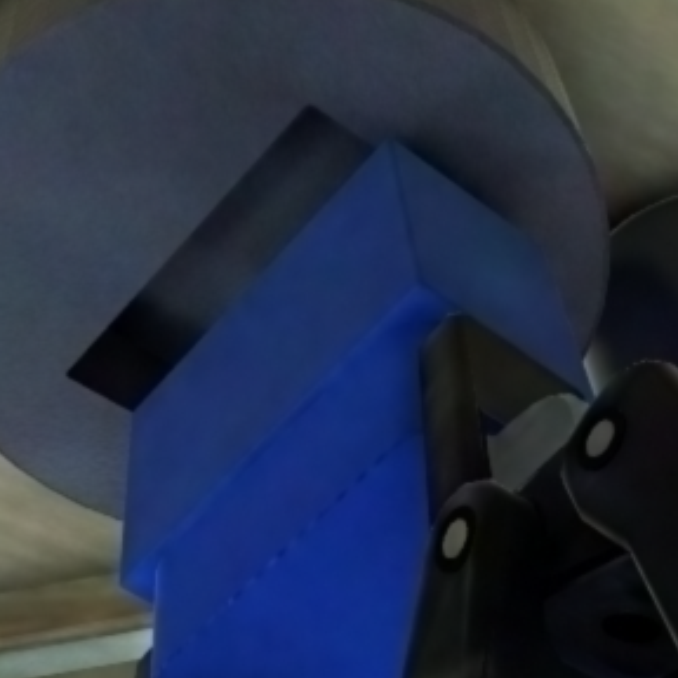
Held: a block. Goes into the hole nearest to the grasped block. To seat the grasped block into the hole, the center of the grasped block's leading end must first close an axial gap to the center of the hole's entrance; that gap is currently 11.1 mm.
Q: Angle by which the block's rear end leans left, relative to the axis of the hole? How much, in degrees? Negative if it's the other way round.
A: 0

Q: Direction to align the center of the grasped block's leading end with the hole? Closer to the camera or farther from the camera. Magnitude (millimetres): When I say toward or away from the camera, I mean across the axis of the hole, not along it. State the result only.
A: 0.2 mm farther

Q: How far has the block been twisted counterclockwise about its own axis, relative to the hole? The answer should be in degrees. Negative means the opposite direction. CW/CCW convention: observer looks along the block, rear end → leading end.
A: -1

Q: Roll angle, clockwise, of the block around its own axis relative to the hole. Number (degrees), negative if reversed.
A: 1

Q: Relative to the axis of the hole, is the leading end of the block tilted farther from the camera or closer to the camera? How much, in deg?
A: 3° farther

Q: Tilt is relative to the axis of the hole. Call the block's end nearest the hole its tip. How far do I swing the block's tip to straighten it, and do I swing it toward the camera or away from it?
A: 3°, toward the camera
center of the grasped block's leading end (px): [331, 334]
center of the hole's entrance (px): [261, 297]
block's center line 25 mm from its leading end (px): [343, 438]
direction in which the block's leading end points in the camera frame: [-0.05, -0.54, 0.84]
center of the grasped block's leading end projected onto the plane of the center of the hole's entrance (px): [326, 291]
